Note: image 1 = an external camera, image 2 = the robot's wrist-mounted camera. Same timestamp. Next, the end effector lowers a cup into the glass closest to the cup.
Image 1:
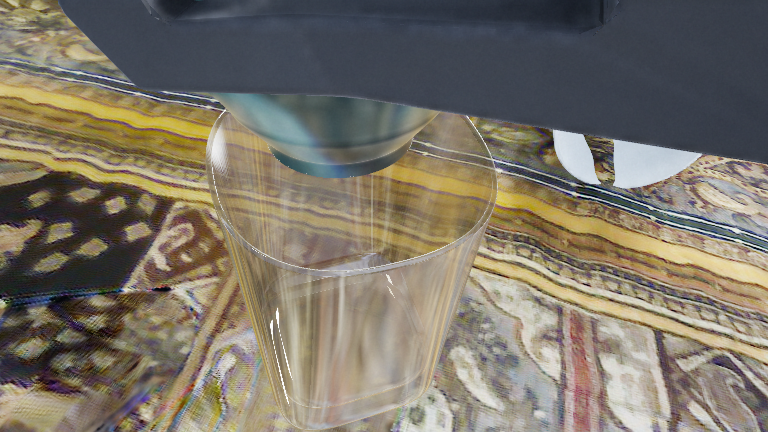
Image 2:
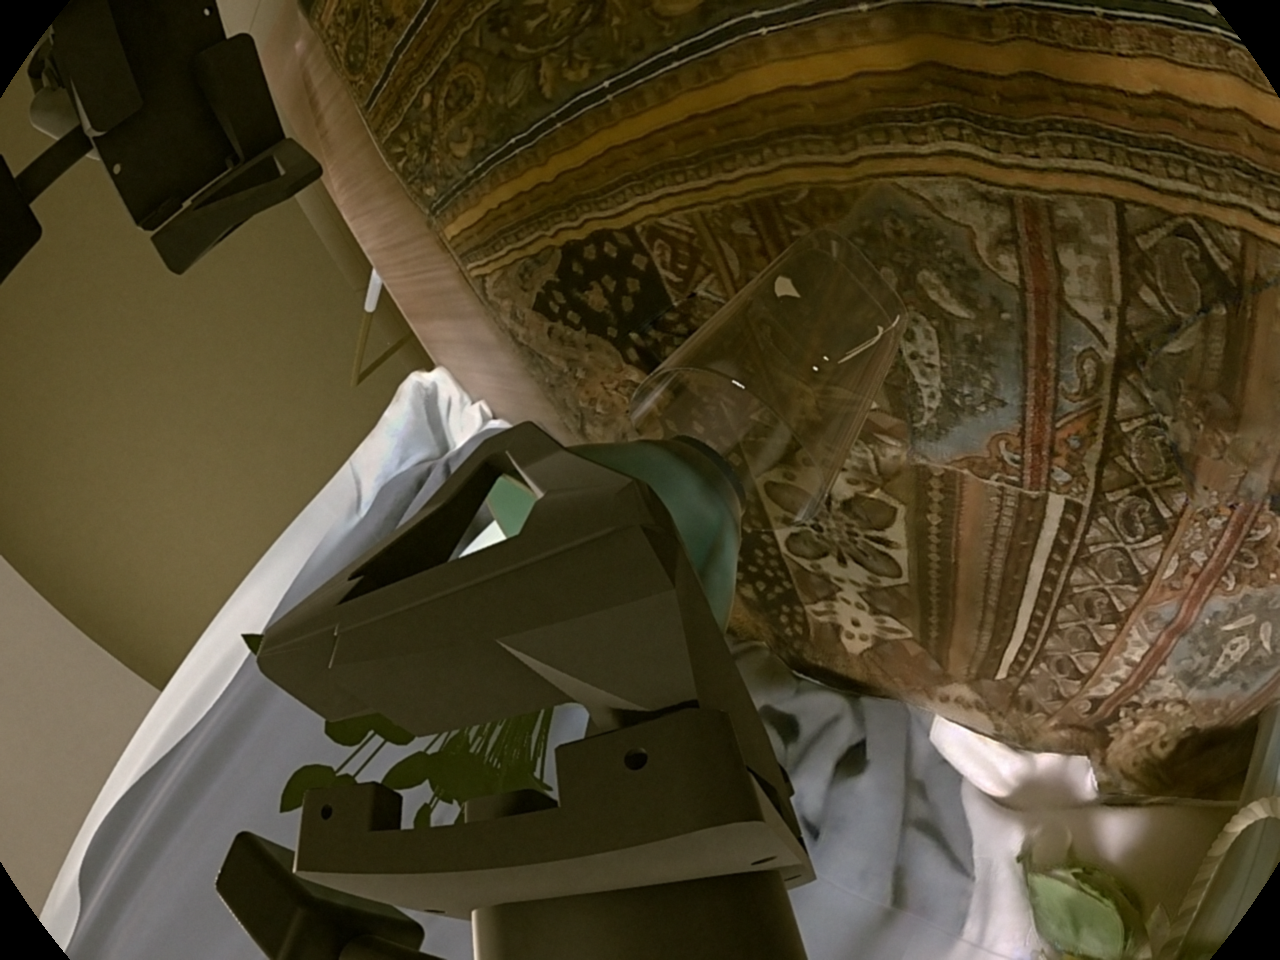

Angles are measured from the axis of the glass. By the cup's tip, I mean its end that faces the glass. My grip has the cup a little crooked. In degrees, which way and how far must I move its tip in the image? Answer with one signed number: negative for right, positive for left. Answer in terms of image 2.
8°
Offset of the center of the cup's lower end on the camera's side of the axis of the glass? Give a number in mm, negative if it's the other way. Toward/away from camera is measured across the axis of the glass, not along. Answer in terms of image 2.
-3.1
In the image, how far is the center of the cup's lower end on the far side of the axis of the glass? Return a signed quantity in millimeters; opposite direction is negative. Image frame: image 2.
3.1
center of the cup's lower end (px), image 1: [340, 132]
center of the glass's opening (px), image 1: [352, 154]
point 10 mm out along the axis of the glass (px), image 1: [353, 121]
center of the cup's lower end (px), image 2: [703, 478]
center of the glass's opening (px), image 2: [720, 457]
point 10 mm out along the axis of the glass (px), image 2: [703, 480]
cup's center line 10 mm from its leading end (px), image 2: [683, 498]
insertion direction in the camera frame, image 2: [0.57, -0.70, 0.43]
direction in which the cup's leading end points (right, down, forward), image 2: [0.68, -0.60, 0.42]
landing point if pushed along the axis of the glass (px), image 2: [716, 461]
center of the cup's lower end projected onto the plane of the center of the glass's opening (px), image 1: [340, 157]
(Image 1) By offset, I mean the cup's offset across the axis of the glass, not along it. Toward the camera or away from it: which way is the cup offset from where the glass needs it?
Toward
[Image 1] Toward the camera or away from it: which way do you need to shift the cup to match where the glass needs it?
Away
